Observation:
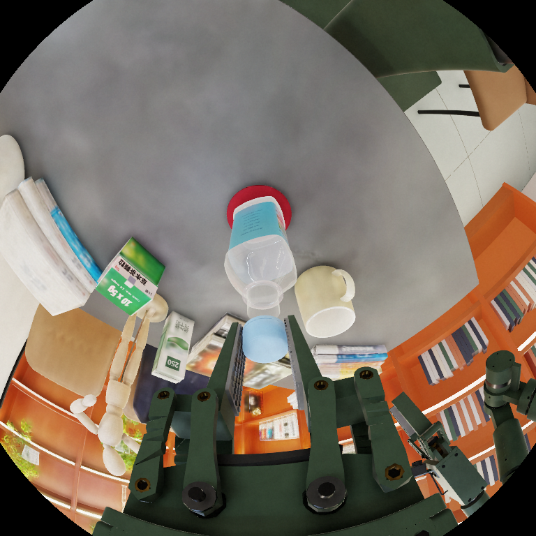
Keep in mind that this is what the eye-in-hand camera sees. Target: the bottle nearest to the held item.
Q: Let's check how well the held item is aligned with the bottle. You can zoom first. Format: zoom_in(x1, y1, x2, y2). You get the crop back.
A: zoom_in(190, 260, 320, 390)
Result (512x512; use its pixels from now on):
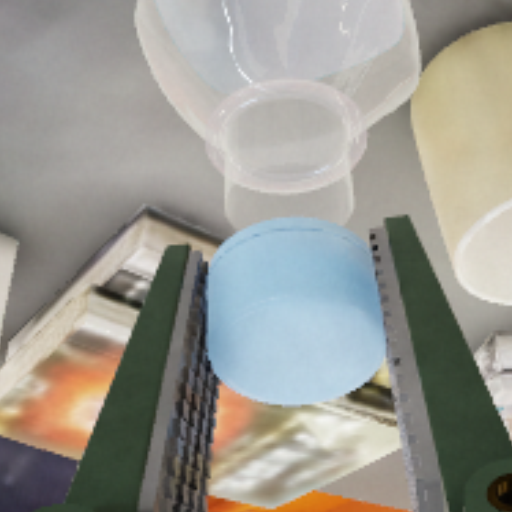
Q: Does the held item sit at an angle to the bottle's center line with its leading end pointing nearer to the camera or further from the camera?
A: further
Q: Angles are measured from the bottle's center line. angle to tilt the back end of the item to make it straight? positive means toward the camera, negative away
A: -9°
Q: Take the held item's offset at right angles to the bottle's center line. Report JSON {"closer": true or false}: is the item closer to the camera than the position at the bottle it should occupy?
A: {"closer": false}
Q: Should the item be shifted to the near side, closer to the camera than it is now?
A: Yes
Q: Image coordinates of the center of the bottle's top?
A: (286, 142)
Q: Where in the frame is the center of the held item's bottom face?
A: (292, 277)
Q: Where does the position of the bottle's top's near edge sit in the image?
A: (283, 81)
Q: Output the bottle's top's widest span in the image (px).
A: 163
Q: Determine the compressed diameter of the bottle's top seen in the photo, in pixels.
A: 112
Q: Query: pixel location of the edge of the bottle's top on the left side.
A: (204, 145)
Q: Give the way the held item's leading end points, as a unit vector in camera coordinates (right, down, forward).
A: [-0.06, -0.50, 0.86]
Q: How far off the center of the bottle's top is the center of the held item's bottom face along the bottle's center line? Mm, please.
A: 31.2 mm
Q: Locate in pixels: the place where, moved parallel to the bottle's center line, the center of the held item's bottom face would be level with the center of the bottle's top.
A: (286, 154)
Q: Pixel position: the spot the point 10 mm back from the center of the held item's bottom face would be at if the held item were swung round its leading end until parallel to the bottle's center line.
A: (294, 323)
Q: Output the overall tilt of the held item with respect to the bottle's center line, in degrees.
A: 9
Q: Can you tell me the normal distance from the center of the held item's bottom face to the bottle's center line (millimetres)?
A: 3.6
